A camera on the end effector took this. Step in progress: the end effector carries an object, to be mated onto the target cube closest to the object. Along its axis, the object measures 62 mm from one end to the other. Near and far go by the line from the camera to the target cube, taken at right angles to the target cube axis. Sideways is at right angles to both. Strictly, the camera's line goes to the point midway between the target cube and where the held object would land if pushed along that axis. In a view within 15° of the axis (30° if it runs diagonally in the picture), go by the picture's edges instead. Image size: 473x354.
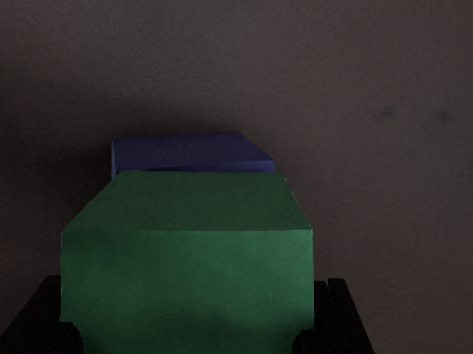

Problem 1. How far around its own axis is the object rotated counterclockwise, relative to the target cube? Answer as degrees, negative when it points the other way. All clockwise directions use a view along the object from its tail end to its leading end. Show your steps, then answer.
Across its leading end, its midline runs from (118, 255) to (283, 256)
Matched to the target cube, that would run from (118, 256) to (283, 255)
So it's rolled about 0°
Final answer: 0
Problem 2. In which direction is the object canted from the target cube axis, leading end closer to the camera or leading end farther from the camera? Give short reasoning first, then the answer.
Leading end at (201, 255)
50 mm back along its center line: (190, 333)
If it were straight, that would be at (236, 336)
The difference has a component of 22.1 px closer to the camera
At about 3.74 px/mm, that's 22.1 / 3.74 = 5.9 mm
Its tail end leans asin(5.9 / 50) = 7° that way, so its leading end points farther from the camera
Final answer: farther
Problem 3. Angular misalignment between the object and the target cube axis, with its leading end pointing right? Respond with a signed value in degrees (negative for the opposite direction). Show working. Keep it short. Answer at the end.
Leading end at (201, 255)
50 mm back along its center line: (190, 333)
If it were straight, that would be at (236, 336)
The difference has a component of 41.2 px left
At about 4.06 px/mm, that's 41.2 / 4.06 = 10.1 mm
Its tail end leans asin(10.1 / 50) = 12° that way, so its leading end points right
Final answer: 12
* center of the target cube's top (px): (198, 246)
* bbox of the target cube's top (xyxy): [114, 159, 276, 340]
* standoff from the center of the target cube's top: 9.2 mm
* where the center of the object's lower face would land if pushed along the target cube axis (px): (196, 245)
